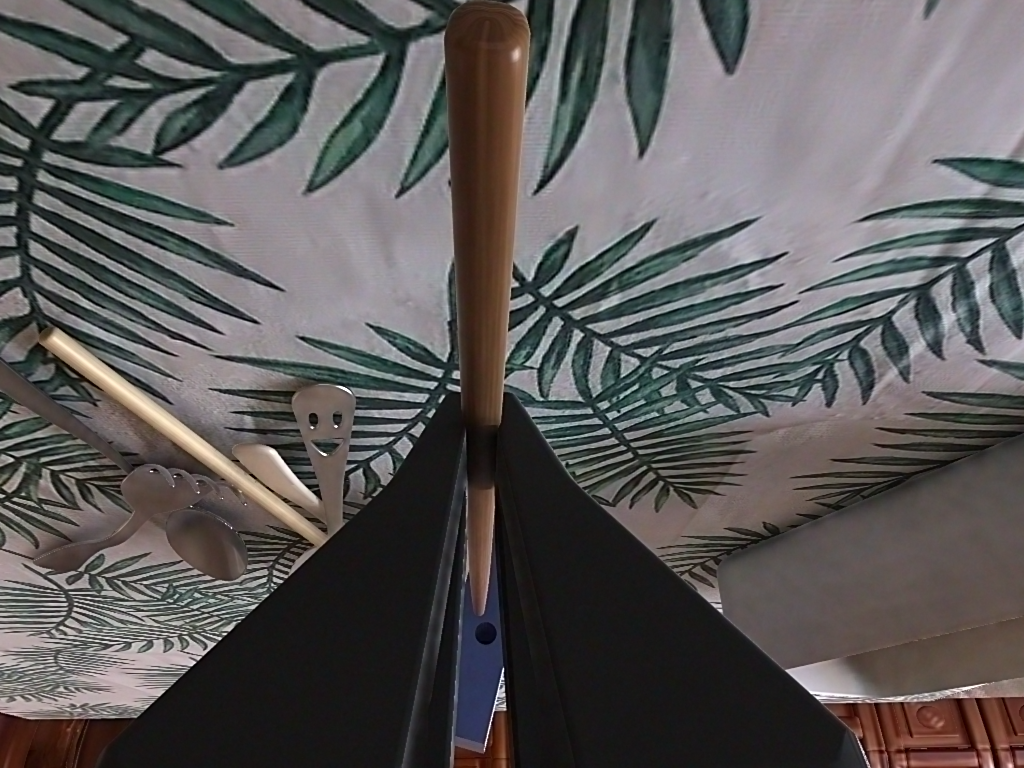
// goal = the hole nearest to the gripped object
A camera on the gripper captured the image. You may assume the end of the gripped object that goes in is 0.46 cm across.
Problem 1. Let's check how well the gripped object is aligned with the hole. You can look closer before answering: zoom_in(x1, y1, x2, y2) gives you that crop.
zoom_in(410, 550, 530, 670)
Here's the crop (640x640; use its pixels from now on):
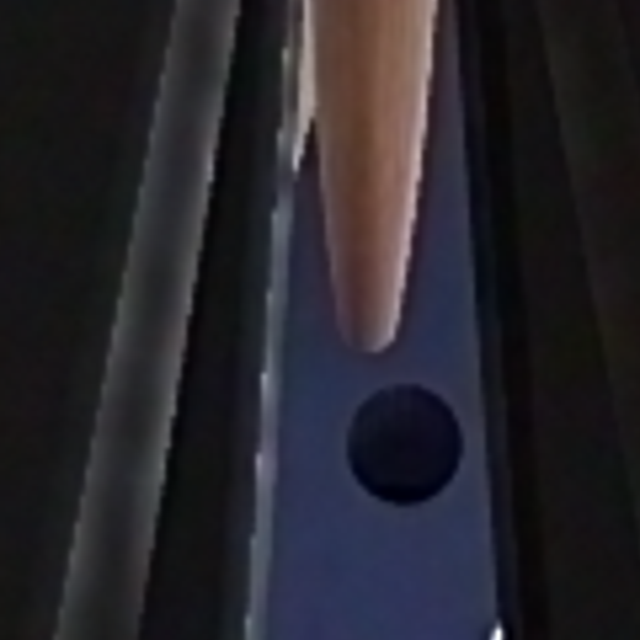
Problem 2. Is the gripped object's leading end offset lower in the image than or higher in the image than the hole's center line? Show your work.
Leading end at (367, 325), hole at (404, 444)
Gap along the axis ≈ 4.9 mm
Pushed straight in, it lands at (367, 345)
Its miss has a component of 98.9 px toward the top of the picture
Scale that way ≈ 16.09 px/mm
Offset = 98.9 / 16.09 = 6.1 mm
=> Higher
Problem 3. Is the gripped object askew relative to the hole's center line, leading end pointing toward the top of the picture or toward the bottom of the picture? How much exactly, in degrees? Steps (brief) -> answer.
Leading end at (367, 325)
50 mm back along its center line: (370, 159)
If it were straight, that would be at (376, 80)
The difference has a component of 77.5 px toward the bottom of the picture
At about 19.12 px/mm, that's 77.5 / 19.12 = 4.1 mm
Its rear end leans asin(4.1 / 50) = 5° that way, so its leading end points toward the top of the picture
=> Up, 5°
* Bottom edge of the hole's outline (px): (403, 505)
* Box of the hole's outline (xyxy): [346, 384, 462, 505]
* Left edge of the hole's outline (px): (345, 443)
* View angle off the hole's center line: 12°
